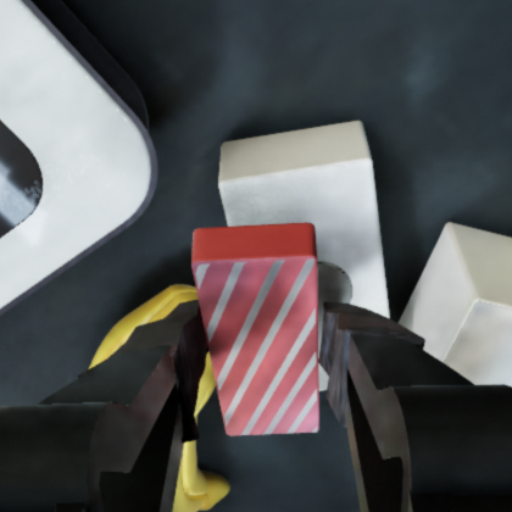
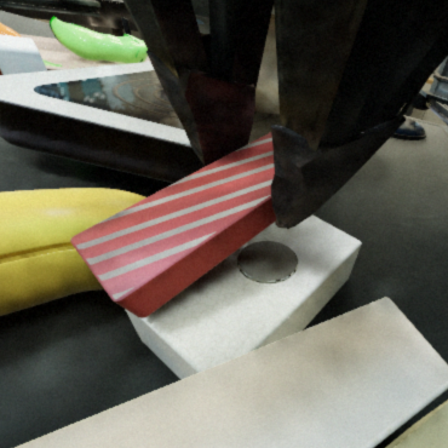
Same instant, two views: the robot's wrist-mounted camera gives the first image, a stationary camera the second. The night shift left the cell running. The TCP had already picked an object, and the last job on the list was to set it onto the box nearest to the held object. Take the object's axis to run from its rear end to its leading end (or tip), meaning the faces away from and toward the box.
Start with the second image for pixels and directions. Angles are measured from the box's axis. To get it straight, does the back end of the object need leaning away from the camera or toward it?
Away from the camera
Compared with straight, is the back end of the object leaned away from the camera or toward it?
Toward the camera
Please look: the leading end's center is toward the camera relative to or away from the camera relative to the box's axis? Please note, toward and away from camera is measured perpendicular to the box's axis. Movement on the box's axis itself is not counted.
Away
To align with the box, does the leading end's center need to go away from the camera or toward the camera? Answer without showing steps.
Toward
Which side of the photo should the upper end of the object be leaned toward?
The right.
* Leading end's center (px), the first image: [264, 327]
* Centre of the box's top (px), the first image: [315, 294]
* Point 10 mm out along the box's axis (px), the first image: [318, 319]
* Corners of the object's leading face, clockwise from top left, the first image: [191, 226], [314, 220], [317, 401], [226, 405]
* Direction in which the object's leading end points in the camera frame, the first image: [-0.02, -0.78, 0.63]
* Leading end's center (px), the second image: [243, 206]
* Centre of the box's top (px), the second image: [268, 259]
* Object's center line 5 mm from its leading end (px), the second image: [238, 193]
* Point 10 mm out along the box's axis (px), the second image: [270, 234]
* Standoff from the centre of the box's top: 13 mm
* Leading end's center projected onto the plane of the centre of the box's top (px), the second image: [243, 238]
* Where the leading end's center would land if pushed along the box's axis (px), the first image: [263, 295]
